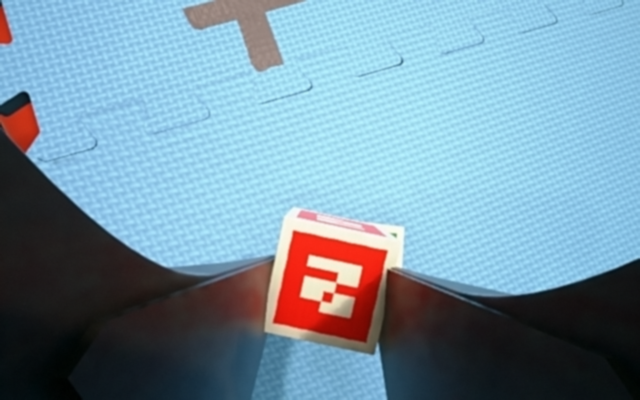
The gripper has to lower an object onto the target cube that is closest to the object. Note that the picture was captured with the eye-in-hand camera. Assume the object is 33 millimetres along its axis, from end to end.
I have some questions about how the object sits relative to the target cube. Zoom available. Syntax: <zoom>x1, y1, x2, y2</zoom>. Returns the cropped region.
<zoom>140, 40, 480, 380</zoom>
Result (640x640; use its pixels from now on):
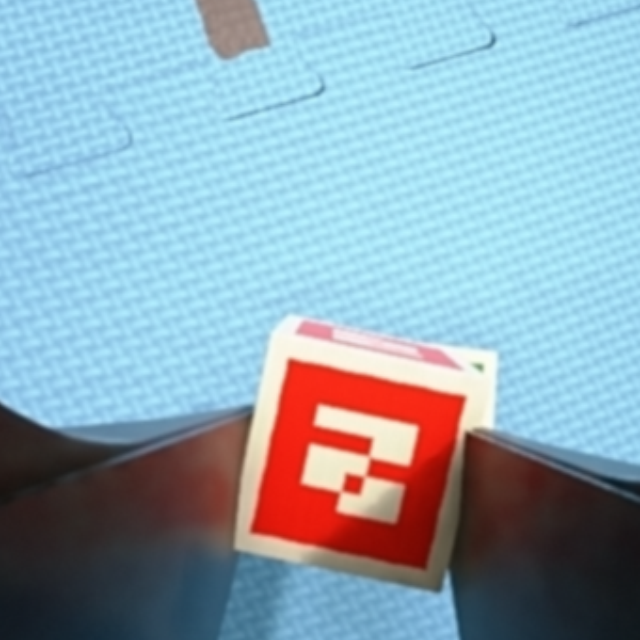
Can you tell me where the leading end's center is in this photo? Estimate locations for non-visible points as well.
(352, 414)
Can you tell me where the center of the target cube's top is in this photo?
(425, 415)
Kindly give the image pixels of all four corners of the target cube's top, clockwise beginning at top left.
(361, 335), (498, 351), (490, 495), (347, 483)
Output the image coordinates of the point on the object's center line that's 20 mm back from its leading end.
(355, 441)
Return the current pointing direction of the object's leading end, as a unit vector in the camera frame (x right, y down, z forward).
[0.00, -0.06, 1.00]
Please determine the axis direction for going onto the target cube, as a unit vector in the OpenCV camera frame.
[-0.16, 0.17, 0.97]
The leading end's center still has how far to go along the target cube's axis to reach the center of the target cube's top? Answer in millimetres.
20 mm
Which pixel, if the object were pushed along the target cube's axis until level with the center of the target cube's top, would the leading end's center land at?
(336, 415)
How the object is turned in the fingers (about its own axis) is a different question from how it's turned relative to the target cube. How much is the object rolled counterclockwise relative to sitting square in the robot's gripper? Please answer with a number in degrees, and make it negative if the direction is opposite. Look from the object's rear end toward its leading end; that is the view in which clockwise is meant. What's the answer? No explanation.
-8
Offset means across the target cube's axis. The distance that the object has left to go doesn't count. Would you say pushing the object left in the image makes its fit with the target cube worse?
Yes
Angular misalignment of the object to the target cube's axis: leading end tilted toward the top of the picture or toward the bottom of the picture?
up
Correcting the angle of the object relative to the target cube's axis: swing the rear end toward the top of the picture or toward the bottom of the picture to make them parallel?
up
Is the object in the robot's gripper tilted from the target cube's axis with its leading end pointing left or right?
right
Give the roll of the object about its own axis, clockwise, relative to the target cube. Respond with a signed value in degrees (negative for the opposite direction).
+6
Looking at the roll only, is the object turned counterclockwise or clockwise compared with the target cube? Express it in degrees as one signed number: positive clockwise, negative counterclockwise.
+6
